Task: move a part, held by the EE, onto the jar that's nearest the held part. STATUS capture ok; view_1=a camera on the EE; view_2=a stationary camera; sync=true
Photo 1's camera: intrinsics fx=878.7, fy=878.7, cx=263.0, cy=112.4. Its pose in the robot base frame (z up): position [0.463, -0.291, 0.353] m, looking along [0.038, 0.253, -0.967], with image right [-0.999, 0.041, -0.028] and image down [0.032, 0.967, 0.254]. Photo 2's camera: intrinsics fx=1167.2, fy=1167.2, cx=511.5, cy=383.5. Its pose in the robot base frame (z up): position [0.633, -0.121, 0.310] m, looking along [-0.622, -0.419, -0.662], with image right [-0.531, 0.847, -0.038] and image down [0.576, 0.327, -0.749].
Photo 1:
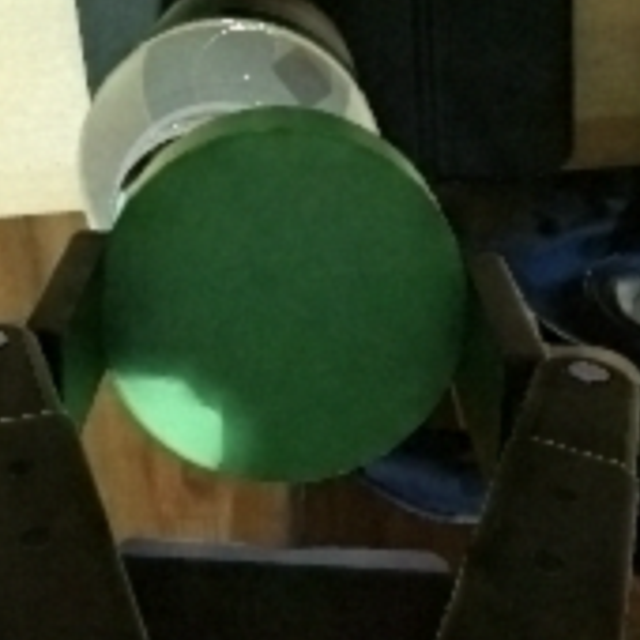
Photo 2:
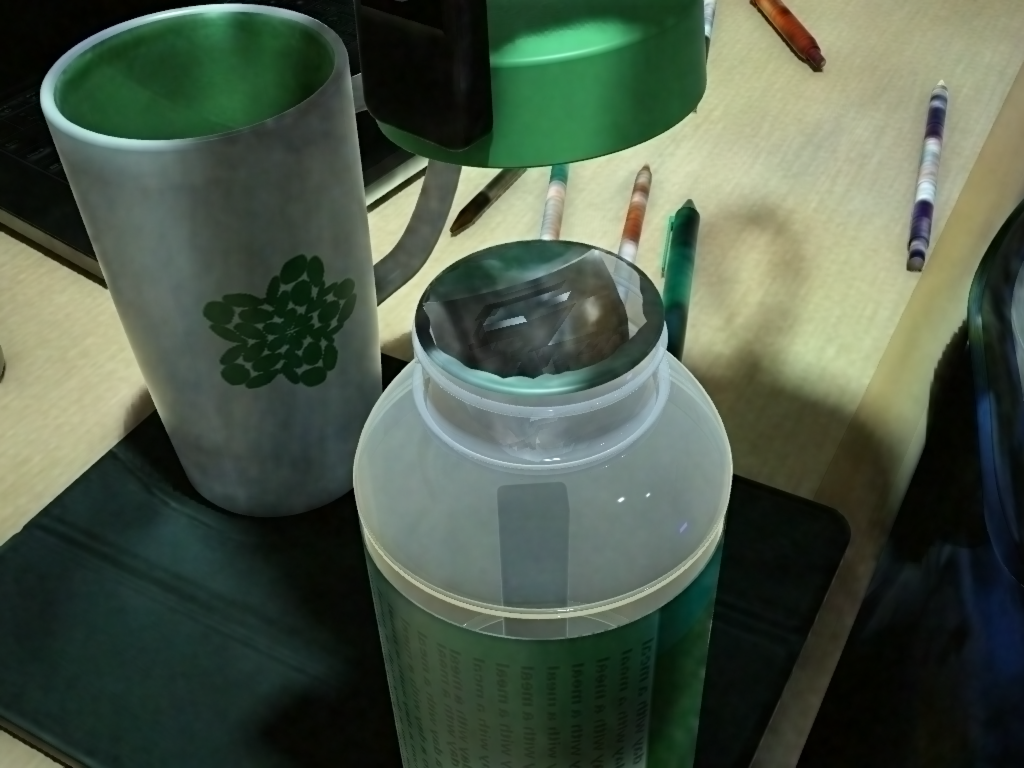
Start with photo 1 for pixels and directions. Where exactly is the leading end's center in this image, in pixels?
x=279, y=272

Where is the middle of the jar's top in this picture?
x=218, y=233

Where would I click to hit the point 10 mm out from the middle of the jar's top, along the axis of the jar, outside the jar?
x=214, y=252

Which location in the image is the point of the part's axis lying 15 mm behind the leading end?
x=280, y=305

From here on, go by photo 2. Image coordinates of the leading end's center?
x=539, y=91

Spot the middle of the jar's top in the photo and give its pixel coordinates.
x=539, y=307

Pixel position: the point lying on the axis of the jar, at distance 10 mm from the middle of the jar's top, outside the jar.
x=537, y=265

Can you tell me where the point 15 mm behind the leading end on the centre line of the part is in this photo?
x=531, y=10

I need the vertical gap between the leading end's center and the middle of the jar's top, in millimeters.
37.3 mm

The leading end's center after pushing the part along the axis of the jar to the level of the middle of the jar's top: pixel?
x=543, y=259

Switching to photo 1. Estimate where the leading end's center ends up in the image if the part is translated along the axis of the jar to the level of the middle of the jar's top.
x=281, y=199

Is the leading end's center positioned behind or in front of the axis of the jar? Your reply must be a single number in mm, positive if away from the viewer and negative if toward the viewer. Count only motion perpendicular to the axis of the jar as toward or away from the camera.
-9.7

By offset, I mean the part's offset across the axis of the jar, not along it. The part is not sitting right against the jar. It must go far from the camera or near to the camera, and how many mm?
Far from the camera, by 9.7 mm.

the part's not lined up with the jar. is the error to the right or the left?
to the right

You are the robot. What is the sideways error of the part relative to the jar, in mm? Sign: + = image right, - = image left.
+12.9 mm

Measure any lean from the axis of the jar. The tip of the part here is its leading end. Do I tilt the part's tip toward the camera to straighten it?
Yes.

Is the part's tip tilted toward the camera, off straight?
No.

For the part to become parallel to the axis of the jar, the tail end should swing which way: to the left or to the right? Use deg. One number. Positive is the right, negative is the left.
0

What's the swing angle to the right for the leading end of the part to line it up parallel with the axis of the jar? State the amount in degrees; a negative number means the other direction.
0
